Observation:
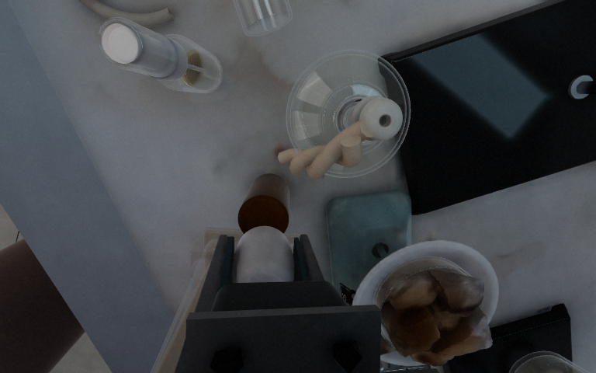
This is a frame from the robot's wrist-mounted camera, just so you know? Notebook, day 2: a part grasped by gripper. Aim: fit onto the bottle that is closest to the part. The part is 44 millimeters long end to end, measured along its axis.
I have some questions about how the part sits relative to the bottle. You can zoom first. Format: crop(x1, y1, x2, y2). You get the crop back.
crop(180, 170, 340, 330)
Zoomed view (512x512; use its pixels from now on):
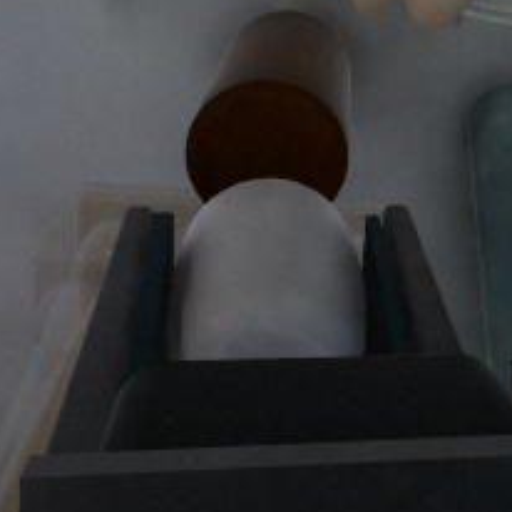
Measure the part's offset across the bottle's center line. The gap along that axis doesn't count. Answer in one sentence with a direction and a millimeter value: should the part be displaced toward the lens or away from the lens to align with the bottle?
It should be displaced 7.8 mm toward the lens.
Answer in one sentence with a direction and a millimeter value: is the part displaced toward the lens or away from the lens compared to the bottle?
It is displaced 7.8 mm away from the lens.
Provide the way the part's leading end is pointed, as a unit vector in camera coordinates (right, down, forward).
[-0.12, -0.13, 0.98]
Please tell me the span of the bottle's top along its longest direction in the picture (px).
156 px
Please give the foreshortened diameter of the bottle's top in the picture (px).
143 px
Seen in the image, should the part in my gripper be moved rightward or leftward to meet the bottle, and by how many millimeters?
Leftward, 3.2 mm
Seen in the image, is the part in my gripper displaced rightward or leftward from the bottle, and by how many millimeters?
Rightward, 3.2 mm
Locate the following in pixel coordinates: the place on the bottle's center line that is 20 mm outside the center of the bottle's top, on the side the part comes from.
(257, 211)
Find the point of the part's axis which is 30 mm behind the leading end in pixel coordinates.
(267, 340)
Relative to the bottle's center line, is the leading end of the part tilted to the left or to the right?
Left
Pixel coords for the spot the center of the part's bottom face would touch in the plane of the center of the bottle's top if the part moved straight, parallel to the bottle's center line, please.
(277, 202)
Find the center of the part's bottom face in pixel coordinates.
(268, 261)
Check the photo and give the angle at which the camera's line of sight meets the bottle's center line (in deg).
24.5 degrees
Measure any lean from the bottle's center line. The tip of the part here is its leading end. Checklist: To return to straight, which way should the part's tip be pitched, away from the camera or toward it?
The tip should be pitched 10.0° toward the camera.
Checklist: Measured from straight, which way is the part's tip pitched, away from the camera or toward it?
The tip is pitched 10.0° away from the camera.
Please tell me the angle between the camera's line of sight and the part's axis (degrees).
20.7 degrees
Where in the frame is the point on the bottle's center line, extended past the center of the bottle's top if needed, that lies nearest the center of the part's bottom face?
(256, 217)
